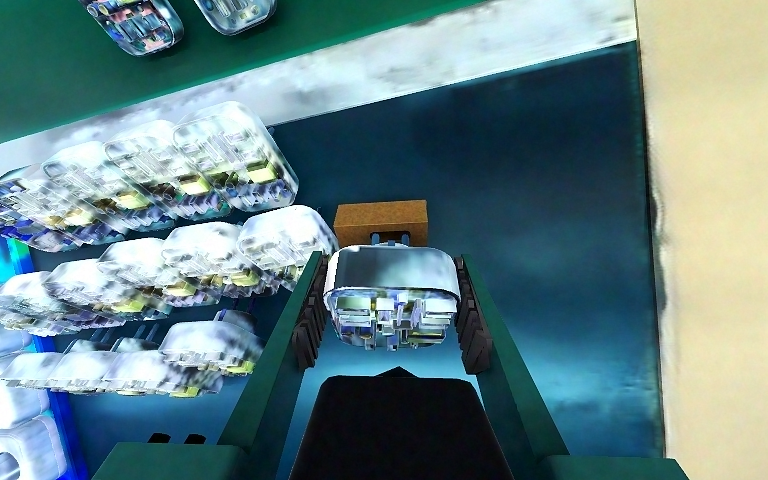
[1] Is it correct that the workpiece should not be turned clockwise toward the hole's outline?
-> Yes
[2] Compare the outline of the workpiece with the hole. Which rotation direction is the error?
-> Clockwise
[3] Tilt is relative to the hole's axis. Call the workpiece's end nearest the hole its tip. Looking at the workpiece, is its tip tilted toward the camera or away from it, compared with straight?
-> toward
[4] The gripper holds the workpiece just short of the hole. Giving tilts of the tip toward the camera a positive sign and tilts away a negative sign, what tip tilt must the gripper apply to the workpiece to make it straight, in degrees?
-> -6.7°
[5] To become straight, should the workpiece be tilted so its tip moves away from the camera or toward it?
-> It should be tilted so its tip moves away from the camera.
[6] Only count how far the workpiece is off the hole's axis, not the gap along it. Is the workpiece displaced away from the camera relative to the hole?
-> No
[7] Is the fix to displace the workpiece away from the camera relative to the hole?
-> Yes
